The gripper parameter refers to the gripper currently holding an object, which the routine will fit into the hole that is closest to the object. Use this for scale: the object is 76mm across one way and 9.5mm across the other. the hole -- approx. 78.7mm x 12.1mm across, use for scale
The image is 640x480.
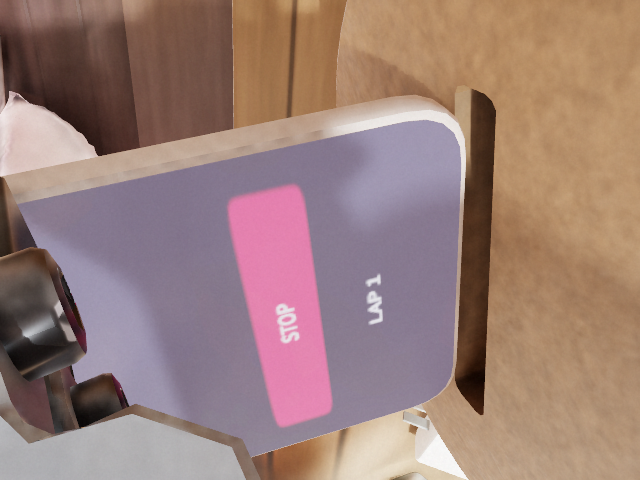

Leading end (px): (455, 262)
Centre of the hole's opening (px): (471, 275)
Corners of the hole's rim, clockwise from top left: (454, 81), (496, 98), (483, 420), (454, 386)
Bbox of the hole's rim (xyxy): [454, 81, 496, 420]
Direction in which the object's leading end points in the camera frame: [0.96, -0.23, 0.17]

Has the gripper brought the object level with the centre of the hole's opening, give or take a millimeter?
Yes
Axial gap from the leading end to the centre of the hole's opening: 0.7 mm
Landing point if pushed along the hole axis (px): (458, 261)
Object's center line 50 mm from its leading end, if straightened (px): (230, 342)

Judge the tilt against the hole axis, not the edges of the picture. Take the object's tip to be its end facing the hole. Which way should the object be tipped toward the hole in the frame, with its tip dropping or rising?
rising

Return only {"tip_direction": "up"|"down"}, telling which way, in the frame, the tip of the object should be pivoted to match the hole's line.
{"tip_direction": "up"}

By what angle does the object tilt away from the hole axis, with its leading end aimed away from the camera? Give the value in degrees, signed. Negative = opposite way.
-3.2

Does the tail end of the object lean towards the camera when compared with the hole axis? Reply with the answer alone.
No

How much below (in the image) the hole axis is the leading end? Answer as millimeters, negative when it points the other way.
-3.6

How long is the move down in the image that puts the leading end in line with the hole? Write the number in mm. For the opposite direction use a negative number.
3.6

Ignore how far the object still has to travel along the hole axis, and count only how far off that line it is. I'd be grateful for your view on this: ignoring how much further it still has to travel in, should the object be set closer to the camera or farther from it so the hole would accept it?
closer

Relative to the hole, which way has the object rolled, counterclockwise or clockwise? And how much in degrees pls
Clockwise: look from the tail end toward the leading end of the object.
Clockwise, 1.4°
